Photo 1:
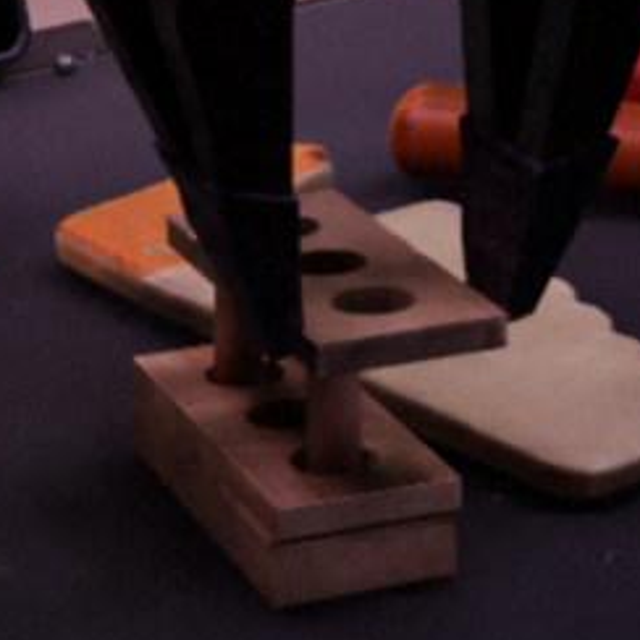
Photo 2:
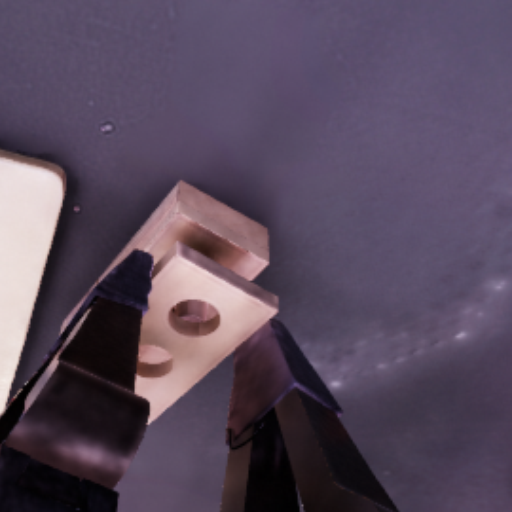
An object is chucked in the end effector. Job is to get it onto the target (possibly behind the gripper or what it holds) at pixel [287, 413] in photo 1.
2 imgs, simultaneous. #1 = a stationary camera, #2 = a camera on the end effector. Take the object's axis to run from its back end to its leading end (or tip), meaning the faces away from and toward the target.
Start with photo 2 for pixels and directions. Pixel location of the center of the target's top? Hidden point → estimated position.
[152, 314]

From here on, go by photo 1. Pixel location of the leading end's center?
[327, 293]

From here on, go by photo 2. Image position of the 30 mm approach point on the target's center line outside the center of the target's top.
[142, 395]

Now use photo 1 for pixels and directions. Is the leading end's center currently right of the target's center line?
Yes

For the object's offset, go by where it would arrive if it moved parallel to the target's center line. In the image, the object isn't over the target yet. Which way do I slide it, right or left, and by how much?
Left, 7 mm

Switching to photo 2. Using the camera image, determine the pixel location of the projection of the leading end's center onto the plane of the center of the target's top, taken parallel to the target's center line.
[155, 291]

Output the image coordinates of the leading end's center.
[148, 347]

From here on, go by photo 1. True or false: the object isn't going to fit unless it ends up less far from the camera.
False

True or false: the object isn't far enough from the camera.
True

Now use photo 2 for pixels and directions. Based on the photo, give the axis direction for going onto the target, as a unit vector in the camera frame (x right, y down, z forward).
[0.12, -0.68, 0.72]

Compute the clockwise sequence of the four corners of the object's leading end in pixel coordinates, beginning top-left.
[177, 239], [278, 296], [125, 432], [39, 391]

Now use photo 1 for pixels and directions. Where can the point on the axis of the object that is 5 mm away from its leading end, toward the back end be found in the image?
[326, 261]

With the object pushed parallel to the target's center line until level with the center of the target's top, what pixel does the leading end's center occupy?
[331, 426]

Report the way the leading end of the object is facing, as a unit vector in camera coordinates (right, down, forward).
[0.06, 0.92, 0.39]

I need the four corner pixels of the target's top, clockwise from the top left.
[129, 356], [298, 329], [464, 476], [275, 510]

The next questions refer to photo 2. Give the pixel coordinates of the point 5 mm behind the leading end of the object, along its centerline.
[146, 362]

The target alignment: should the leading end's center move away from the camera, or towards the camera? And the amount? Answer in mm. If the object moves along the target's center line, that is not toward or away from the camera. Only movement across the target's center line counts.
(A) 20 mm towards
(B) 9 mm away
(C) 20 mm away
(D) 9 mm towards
B

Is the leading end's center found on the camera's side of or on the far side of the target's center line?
Camera's side
